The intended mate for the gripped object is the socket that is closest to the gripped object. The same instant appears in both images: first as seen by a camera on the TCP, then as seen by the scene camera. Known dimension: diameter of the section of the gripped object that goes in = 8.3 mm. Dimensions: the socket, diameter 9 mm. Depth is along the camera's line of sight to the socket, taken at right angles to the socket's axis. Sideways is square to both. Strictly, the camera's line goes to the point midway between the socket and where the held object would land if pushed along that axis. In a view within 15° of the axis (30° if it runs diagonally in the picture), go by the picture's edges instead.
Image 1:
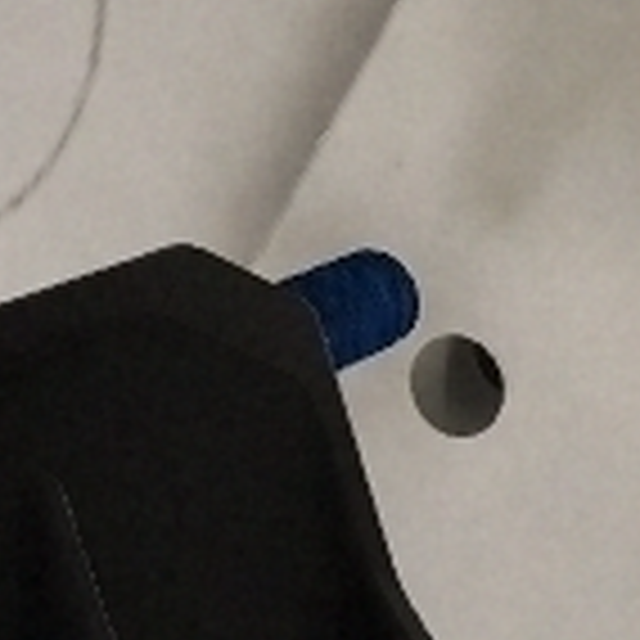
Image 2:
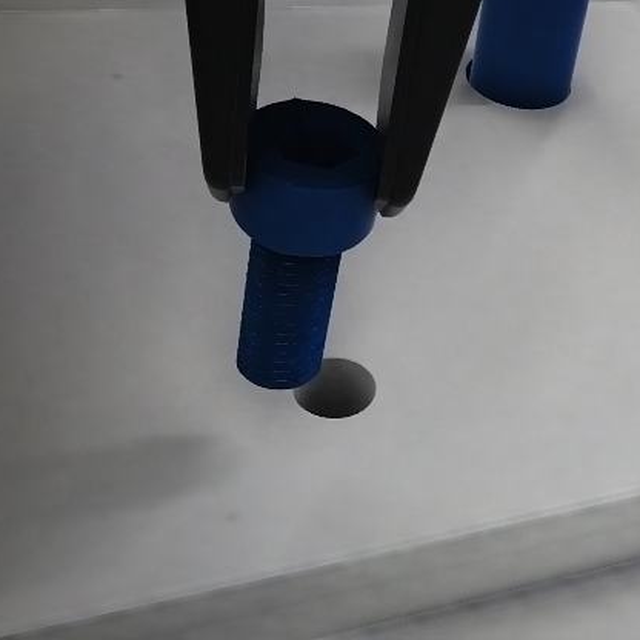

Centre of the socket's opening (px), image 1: (455, 386)
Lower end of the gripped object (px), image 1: (376, 297)
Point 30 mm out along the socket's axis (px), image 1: (284, 485)
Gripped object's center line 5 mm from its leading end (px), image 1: (344, 311)
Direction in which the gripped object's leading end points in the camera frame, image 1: [0.48, -0.10, 0.87]
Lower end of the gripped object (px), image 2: (278, 362)
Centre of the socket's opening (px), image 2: (334, 386)
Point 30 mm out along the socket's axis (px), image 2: (357, 175)
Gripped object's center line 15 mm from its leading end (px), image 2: (298, 252)
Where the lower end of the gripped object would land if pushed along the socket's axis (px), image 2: (273, 444)
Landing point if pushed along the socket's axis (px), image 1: (440, 269)
